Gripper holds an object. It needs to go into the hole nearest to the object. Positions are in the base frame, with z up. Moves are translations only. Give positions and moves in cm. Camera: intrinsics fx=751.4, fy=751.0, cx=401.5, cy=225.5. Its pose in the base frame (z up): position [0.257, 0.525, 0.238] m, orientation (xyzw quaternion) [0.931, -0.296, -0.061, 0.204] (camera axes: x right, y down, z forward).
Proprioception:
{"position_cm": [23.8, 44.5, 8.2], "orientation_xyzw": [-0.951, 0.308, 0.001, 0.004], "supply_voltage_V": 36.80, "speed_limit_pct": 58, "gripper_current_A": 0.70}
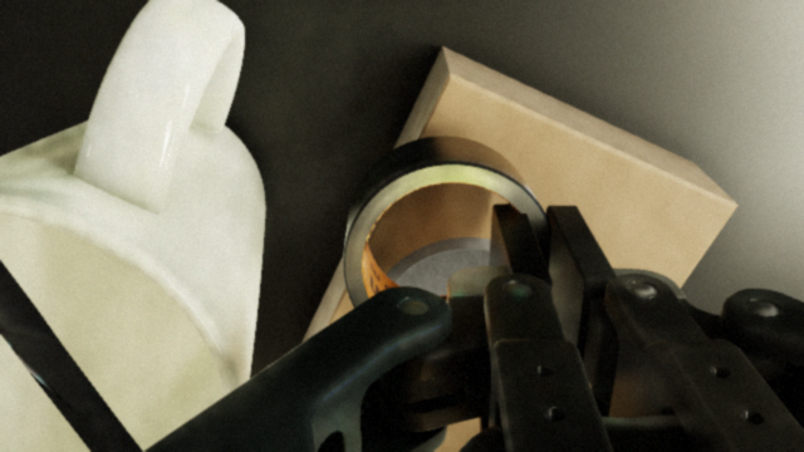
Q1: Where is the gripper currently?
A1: [23.8, 44.5, 8.2]
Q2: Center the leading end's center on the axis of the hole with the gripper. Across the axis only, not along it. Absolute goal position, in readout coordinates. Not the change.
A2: [22.3, 41.0, 8.2]
